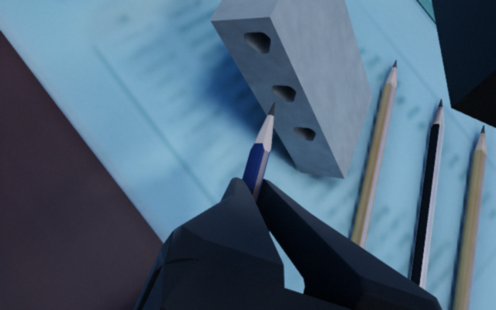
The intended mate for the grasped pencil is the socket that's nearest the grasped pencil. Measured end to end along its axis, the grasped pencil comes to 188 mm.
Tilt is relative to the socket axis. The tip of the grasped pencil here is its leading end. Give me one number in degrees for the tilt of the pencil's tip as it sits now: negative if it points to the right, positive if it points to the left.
+8°
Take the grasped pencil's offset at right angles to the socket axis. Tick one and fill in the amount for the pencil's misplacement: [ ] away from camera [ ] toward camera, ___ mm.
Away from camera, 1.8 mm
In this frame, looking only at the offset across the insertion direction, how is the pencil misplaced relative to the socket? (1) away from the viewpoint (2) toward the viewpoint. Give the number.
1
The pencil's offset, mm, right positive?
-1.9 mm
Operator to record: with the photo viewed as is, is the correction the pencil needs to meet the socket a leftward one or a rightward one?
Rightward
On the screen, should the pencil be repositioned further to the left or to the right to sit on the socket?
It should be repositioned further to the right.
